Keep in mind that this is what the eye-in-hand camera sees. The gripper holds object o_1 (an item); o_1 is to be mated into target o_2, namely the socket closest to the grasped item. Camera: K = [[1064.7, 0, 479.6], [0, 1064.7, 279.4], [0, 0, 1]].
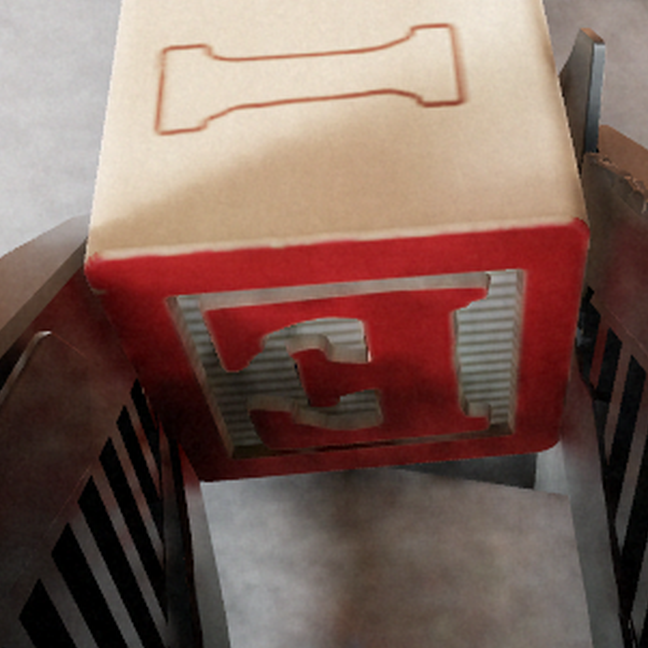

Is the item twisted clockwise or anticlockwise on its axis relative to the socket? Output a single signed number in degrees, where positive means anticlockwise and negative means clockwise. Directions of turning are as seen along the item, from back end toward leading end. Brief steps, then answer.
Across its leading end, its midline runs from (197, 330) to (535, 302)
Matched to the socket, that would run from (202, 303) to (536, 329)
So it's rolled about 11° anticlockwise
=> 11
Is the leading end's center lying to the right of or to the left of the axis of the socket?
Left
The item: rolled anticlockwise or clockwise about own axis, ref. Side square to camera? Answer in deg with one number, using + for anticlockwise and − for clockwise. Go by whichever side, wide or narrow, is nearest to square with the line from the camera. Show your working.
Across its leading end, its midline runs from (197, 330) to (535, 302)
Square to the camera, that would run from (197, 340) to (532, 293)
So it's rolled about 4° clockwise
=> -4
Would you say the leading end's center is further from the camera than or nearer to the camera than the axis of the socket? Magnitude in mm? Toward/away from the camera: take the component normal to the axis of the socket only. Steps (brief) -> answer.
Leading end at (368, 316), socket at (421, 307)
Gap along the axis ≈ 6.3 mm
Pushed straight in, it lands at (362, 341)
Its miss has a component of 48.2 px nearer to the camera
Scale that way ≈ 9.77 px/mm
Offset = 48.2 / 9.77 = 4.9 mm
=> 4.9 mm nearer
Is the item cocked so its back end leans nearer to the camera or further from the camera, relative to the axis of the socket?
Further
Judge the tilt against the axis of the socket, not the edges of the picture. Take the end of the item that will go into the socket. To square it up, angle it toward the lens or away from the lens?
Away from the lens
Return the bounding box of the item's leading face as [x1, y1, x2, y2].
[187, 177, 559, 486]
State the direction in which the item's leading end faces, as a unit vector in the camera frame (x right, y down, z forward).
[-0.01, 0.59, 0.81]
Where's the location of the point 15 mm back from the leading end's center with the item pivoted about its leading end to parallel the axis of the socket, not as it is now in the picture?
(384, 243)
